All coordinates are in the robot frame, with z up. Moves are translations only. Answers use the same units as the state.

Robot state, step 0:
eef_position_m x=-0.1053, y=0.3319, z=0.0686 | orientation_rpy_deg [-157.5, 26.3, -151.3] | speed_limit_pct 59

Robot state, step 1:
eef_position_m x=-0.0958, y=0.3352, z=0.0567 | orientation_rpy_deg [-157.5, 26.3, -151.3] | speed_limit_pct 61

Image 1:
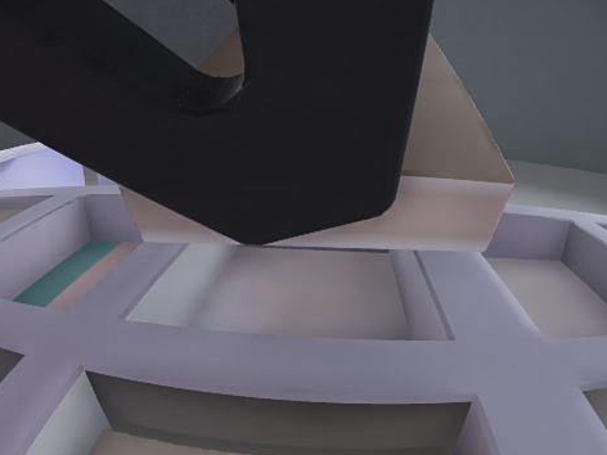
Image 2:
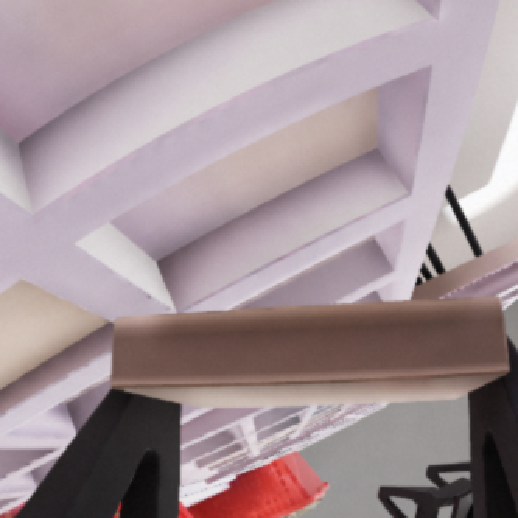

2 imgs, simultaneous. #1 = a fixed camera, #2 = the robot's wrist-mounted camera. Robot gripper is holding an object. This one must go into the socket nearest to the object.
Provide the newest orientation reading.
[-157.5, 26.3, -151.3]
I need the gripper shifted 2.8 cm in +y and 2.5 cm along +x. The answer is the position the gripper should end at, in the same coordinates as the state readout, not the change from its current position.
x=-0.0708, y=0.3632, z=0.0567
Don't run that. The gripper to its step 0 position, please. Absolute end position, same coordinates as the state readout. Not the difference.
x=-0.1053, y=0.3319, z=0.0686
